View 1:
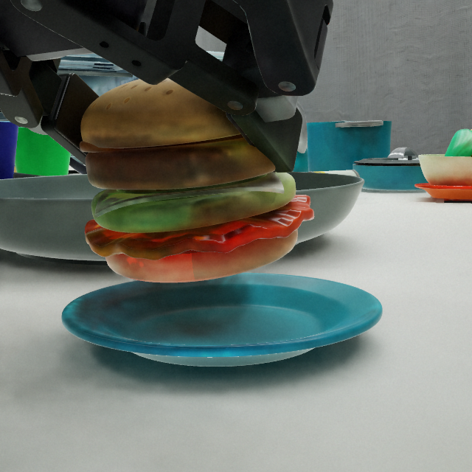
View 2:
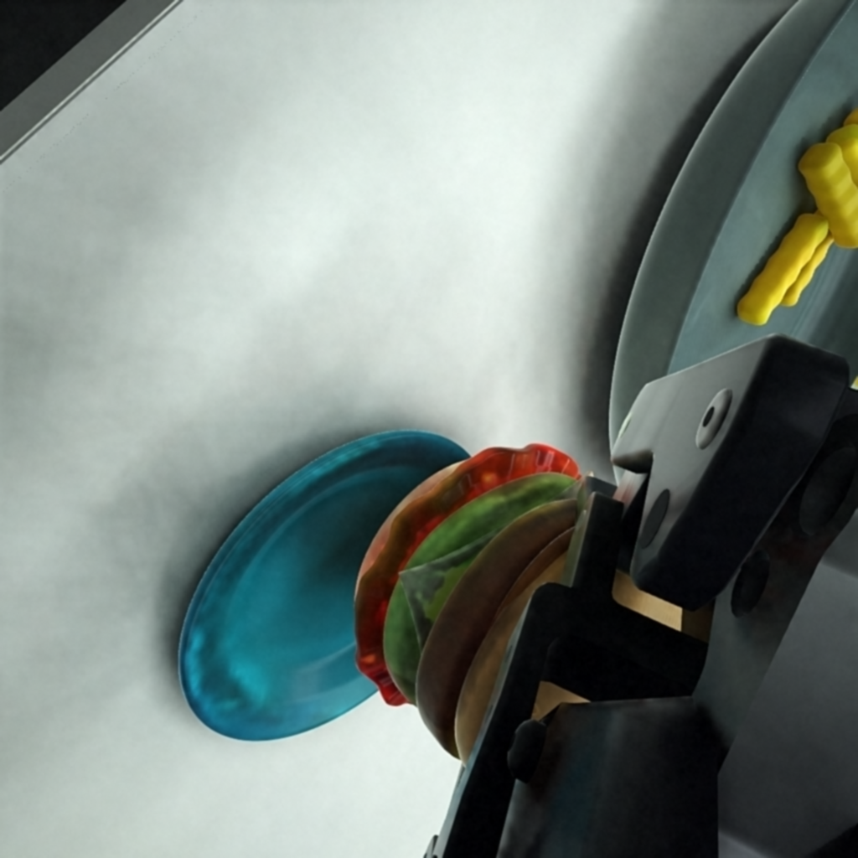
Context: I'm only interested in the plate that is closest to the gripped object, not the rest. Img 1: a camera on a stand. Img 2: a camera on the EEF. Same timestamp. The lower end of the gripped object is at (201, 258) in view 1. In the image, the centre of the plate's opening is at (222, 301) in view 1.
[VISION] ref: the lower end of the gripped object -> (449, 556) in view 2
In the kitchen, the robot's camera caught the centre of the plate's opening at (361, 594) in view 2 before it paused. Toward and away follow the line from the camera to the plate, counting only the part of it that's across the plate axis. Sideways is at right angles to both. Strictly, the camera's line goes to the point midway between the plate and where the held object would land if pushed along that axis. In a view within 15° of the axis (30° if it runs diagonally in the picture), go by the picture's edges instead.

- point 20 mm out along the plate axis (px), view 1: (221, 239)
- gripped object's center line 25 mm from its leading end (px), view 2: (509, 608)
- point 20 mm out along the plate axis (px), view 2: (405, 640)
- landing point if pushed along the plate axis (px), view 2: (427, 537)
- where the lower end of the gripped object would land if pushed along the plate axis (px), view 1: (202, 286)
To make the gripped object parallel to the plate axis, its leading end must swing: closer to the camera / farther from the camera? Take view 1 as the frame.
closer
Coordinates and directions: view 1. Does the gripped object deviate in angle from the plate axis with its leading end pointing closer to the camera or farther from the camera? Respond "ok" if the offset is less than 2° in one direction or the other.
farther
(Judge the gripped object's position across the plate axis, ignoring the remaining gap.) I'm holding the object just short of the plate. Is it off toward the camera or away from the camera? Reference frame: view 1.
It's off away from the camera.
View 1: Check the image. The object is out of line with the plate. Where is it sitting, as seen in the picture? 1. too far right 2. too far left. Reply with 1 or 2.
2
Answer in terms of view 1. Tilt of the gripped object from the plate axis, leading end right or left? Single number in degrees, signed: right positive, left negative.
5
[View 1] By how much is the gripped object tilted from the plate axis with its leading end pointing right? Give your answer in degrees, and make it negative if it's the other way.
5
